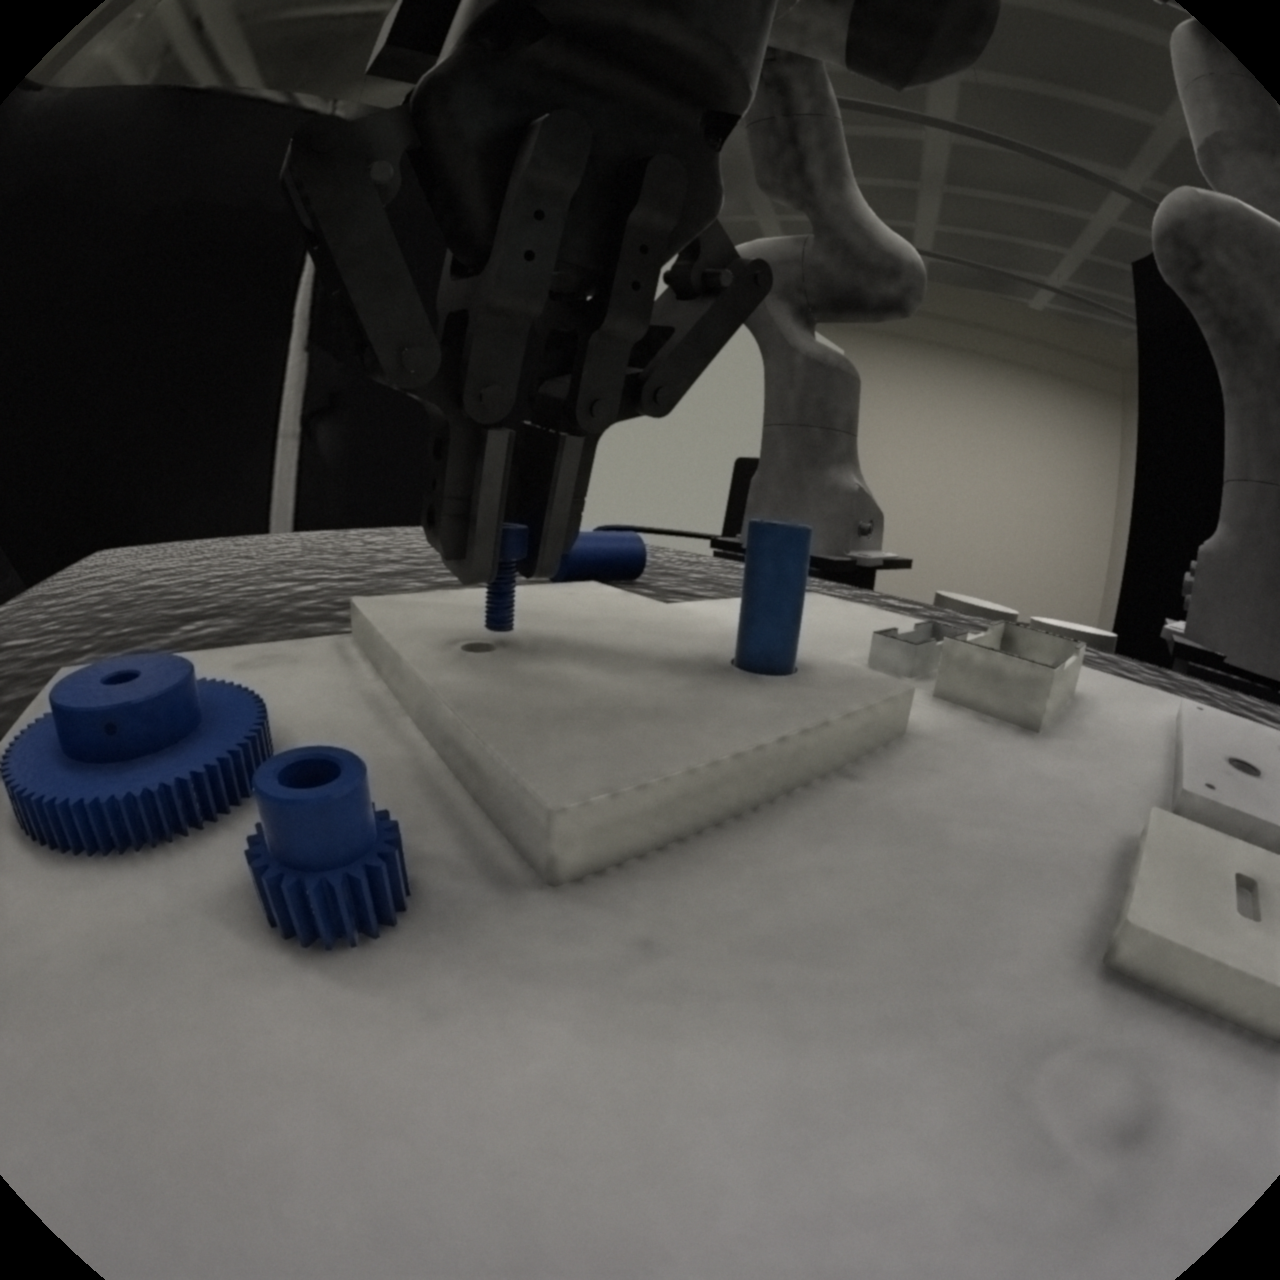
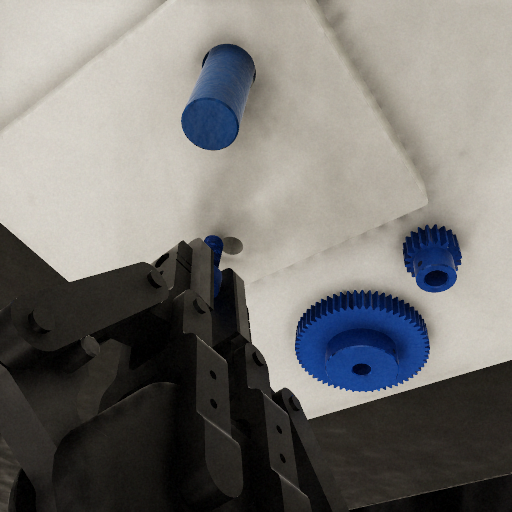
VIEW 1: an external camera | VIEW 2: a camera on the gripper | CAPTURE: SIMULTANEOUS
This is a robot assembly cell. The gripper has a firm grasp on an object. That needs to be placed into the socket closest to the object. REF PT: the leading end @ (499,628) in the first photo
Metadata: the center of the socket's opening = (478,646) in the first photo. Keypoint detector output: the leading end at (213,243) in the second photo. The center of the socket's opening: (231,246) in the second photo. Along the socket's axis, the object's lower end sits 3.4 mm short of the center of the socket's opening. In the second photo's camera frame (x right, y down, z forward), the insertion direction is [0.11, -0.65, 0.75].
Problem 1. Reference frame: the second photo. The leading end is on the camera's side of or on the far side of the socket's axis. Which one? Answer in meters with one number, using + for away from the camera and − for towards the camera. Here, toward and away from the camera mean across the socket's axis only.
-0.0024
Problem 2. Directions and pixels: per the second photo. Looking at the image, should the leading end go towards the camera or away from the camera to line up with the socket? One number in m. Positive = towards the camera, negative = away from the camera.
-0.0024
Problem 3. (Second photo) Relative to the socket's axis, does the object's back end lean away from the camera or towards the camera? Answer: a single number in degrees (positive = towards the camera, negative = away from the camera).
1.7
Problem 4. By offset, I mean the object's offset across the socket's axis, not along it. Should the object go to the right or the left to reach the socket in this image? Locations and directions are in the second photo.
The right
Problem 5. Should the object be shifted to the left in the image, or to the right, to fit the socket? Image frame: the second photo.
It should be shifted to the right.
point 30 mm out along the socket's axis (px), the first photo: (480,526)
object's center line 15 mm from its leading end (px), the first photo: (501,570)
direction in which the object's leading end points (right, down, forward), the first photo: [-0.10, 0.96, 0.27]
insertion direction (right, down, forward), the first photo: [-0.07, 0.96, 0.26]
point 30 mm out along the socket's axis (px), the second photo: (219,299)
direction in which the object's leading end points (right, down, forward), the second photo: [0.10, -0.63, 0.77]
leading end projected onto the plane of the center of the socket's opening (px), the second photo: (215,237)
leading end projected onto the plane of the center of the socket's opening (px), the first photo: (499,641)
